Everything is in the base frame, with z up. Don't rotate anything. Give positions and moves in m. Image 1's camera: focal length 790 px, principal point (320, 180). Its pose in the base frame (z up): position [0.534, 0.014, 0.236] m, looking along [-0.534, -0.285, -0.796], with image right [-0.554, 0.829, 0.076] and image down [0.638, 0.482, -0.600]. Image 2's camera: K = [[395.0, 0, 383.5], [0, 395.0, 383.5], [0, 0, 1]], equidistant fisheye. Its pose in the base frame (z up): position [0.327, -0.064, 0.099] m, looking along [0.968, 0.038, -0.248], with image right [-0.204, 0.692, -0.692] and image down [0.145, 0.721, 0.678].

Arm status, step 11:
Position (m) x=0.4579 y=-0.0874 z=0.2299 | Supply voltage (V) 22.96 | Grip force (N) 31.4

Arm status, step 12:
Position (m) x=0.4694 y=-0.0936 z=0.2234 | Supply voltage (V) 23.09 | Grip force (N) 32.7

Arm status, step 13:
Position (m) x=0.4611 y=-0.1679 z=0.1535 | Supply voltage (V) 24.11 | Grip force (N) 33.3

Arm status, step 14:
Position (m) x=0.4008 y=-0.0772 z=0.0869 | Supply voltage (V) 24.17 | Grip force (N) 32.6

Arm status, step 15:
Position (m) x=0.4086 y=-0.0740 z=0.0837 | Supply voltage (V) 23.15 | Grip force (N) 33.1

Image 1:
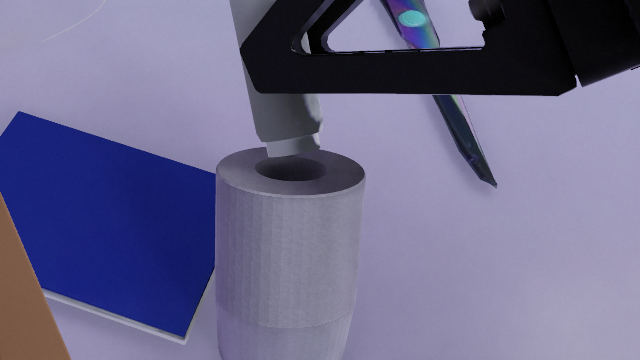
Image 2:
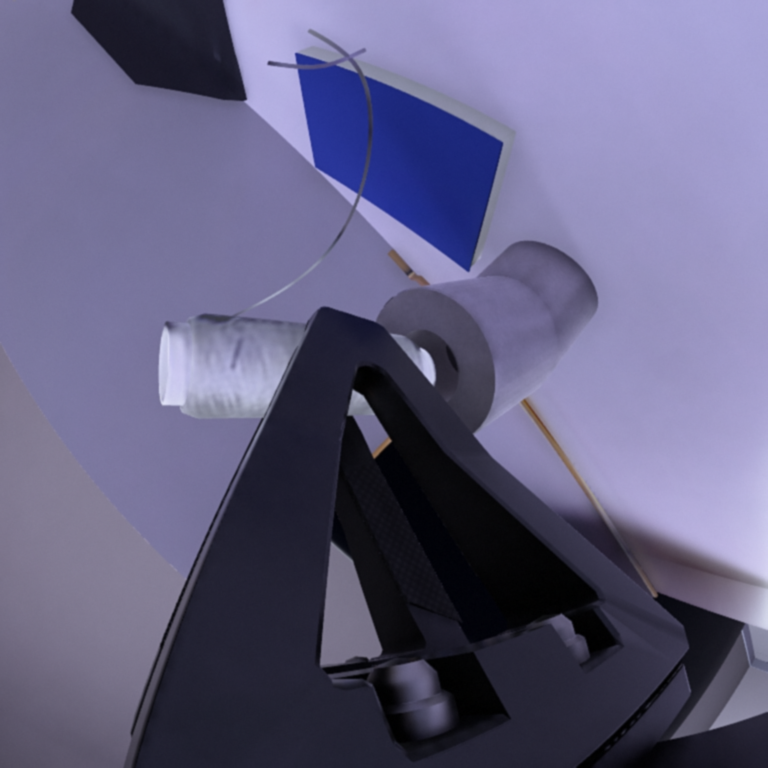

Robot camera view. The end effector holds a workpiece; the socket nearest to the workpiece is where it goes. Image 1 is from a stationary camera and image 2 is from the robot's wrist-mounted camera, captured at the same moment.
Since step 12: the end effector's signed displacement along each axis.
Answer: x=-0.0608 y=0.0196 z=-0.1397

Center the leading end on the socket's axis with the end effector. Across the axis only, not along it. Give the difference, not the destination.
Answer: x=0.0001 y=-0.0007 z=-0.0002

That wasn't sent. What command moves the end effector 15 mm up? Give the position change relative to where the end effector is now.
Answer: x=0.0000 y=0.0000 z=0.0150
